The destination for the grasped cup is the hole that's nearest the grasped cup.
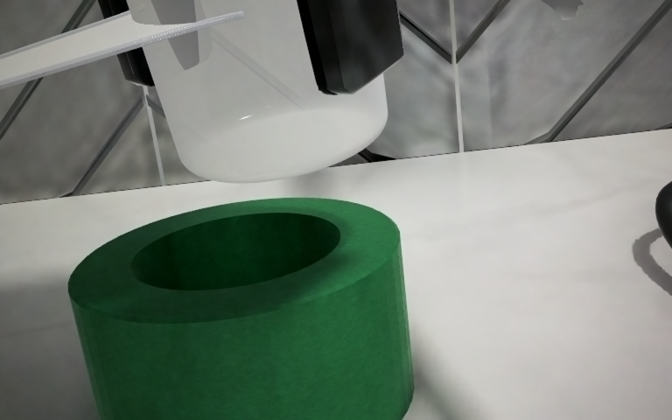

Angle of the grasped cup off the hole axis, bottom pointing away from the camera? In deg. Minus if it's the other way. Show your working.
If it were straight, the grasped cup would be seen about 78° from end-on
It's seen about 70° from end-on
Its top leans 78 - 70 = 8° closer to the camera, so its bottom points farther from the camera
=> 8
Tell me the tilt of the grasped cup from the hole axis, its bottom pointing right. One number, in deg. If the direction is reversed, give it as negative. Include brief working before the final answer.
Bottom at [286, 142]
20 mm back along its center line: [265, 49]
If it were straight, that would be at [272, 46]
The difference has a component of 8.7 px left
At about 4.99 px/mm, that's 8.7 / 4.99 = 1.7 mm
Its top leans asin(1.7 / 20) = 5° that way, so its bottom points right
=> 5
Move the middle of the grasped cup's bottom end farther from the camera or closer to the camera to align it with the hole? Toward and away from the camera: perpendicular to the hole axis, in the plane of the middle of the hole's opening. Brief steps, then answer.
Bottom at [286, 142], hole at [236, 246]
Gap along the axis ≈ 22.9 mm
Pushed straight in, it lands at [300, 244]
Its miss has a component of 7.3 px closer to the camera
Scale that way ≈ 1.51 px/mm
Offset = 7.3 / 1.51 = 4.8 mm
=> farther
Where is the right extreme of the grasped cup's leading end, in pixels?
[385, 120]
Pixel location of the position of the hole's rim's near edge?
[237, 286]
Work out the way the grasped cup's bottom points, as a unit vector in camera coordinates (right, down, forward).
[0.18, 0.88, 0.43]
